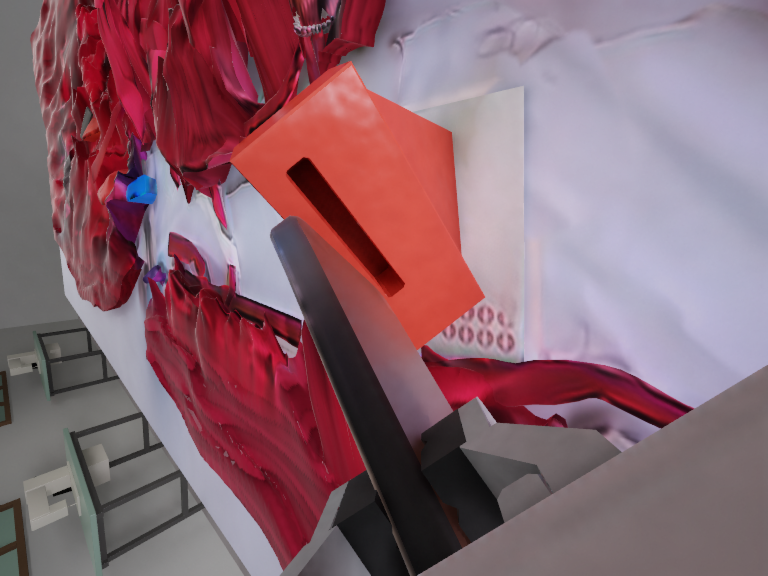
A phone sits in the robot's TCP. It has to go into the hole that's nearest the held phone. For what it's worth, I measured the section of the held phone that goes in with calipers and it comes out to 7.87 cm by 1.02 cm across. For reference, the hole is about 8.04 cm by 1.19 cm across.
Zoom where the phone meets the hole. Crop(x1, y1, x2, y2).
crop(90, 80, 540, 530)
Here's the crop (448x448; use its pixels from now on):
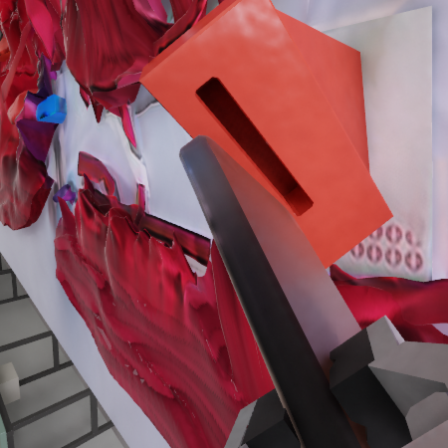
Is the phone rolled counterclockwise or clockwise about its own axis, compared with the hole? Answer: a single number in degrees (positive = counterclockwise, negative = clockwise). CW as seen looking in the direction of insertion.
1
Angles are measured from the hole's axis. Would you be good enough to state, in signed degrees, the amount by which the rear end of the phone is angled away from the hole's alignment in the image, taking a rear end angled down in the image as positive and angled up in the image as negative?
+22°
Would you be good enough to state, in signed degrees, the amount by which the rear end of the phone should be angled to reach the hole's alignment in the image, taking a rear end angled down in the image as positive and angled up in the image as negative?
-22°
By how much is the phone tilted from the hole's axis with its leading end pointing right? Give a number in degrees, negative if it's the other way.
-10
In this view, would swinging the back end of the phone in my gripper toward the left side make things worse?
No
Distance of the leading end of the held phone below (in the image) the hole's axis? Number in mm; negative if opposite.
3
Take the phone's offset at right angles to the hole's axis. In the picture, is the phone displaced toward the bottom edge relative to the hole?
Yes
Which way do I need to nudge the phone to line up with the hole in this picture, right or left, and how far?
Right, 13 mm
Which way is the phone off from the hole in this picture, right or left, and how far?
Left, 13 mm
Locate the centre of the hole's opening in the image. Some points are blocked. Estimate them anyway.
[262, 157]
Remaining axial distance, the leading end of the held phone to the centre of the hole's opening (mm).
18 mm
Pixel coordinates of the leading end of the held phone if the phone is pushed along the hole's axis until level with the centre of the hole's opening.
[235, 167]
